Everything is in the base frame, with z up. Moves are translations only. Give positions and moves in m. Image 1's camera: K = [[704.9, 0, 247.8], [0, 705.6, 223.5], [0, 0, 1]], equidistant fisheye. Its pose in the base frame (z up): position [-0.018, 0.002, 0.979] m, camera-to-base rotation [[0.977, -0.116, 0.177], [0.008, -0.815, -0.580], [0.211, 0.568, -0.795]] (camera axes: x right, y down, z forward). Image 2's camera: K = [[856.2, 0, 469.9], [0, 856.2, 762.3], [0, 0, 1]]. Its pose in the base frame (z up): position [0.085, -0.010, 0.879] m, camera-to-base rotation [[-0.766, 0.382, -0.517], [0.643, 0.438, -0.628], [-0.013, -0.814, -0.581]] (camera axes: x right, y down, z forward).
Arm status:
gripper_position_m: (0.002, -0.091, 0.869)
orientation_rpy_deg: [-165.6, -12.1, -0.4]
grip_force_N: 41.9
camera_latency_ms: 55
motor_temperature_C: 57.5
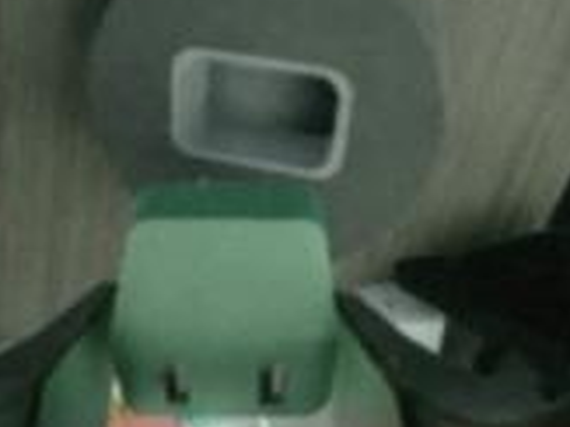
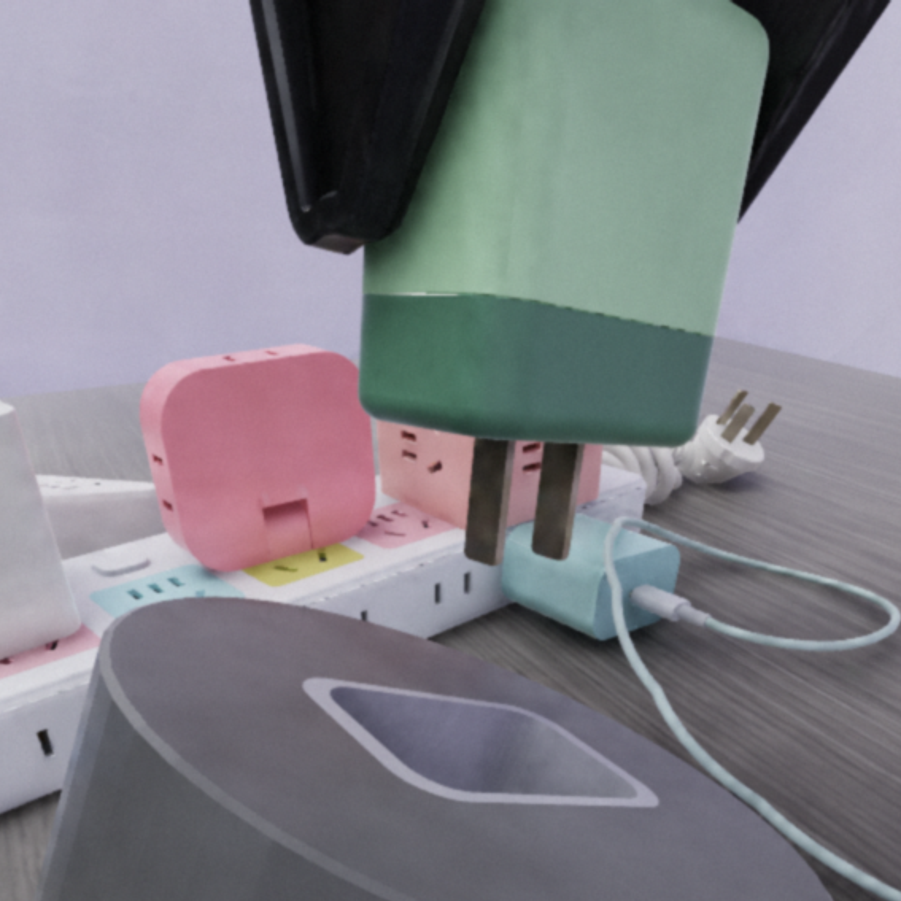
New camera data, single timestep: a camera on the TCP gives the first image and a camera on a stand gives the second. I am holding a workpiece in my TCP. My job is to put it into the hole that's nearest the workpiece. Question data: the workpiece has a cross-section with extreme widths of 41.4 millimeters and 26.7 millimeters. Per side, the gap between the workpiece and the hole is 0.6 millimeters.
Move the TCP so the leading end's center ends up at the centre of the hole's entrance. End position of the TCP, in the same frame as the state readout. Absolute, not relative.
(0.014, -0.083, 0.848)
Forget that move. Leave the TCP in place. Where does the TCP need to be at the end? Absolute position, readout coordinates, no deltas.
(0.002, -0.091, 0.869)
